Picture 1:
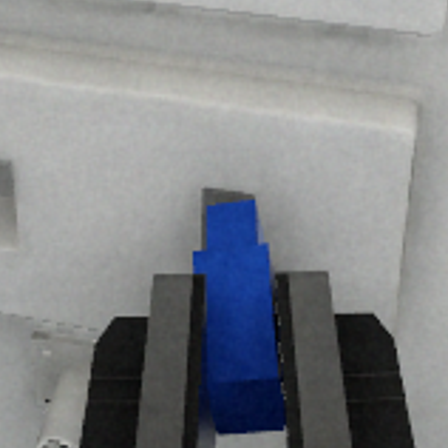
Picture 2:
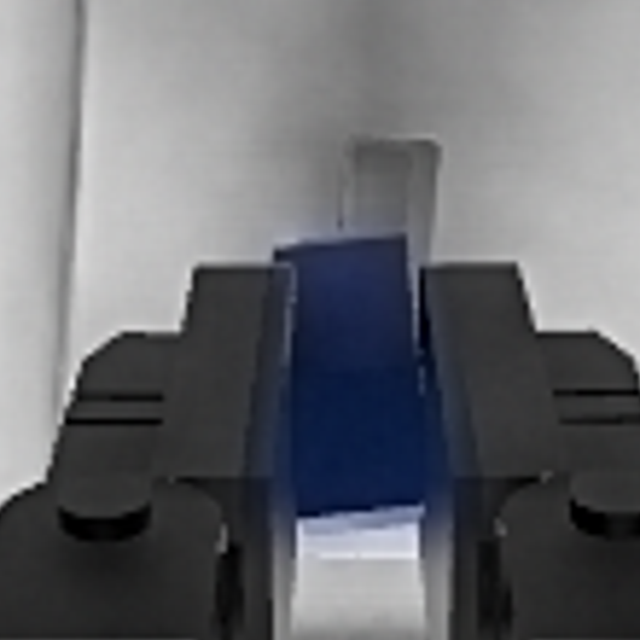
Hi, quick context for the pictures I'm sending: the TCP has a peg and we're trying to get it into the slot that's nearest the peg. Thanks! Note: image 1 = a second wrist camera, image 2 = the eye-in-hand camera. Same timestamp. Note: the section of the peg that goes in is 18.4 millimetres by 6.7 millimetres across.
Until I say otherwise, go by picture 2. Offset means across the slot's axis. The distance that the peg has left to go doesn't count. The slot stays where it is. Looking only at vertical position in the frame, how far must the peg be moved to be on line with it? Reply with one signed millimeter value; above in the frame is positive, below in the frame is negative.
+5.7 mm
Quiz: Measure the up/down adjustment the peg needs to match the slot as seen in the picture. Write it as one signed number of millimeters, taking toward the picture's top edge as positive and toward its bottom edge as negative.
+5.7 mm
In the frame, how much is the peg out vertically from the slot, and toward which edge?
5.7 mm, toward the bottom edge
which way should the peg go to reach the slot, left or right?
right
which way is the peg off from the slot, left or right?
left
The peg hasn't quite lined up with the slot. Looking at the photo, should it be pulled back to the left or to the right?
It should be pulled back to the right.
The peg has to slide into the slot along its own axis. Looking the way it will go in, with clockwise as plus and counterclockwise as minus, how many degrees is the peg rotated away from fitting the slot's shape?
-11°
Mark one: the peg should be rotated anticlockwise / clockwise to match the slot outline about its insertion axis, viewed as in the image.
clockwise
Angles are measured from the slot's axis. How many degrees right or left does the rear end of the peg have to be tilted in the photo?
10° right.
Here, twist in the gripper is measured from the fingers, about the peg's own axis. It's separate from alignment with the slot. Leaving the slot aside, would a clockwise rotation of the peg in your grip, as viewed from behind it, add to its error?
No
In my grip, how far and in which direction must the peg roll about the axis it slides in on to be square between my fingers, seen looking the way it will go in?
7° clockwise
